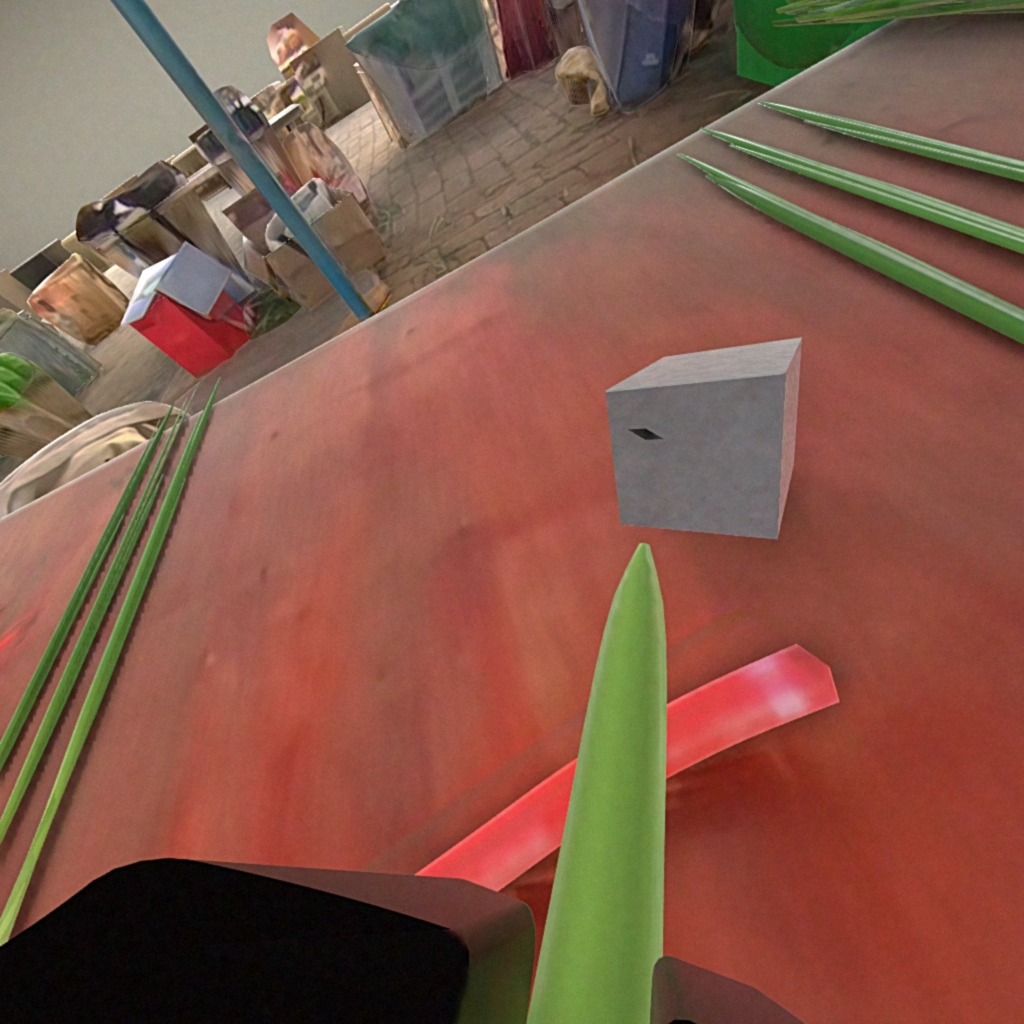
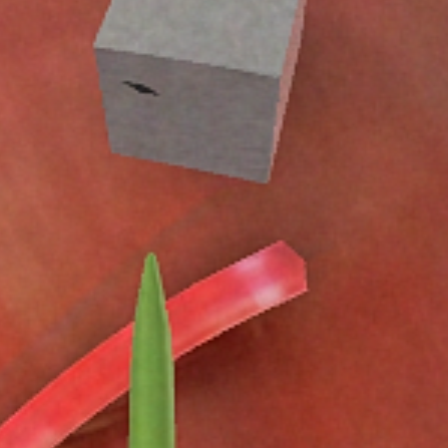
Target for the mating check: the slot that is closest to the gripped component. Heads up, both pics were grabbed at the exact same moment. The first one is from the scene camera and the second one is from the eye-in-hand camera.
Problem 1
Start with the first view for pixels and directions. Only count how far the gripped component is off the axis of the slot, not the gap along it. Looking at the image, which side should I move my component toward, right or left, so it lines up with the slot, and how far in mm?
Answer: Left, 9.5 mm
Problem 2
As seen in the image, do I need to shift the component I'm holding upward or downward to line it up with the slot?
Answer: upward
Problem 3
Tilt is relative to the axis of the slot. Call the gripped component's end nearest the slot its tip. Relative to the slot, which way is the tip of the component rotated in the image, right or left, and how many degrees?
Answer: Left, 15 degrees
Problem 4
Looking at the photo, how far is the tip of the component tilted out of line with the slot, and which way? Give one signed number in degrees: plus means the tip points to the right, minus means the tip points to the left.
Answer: -15°
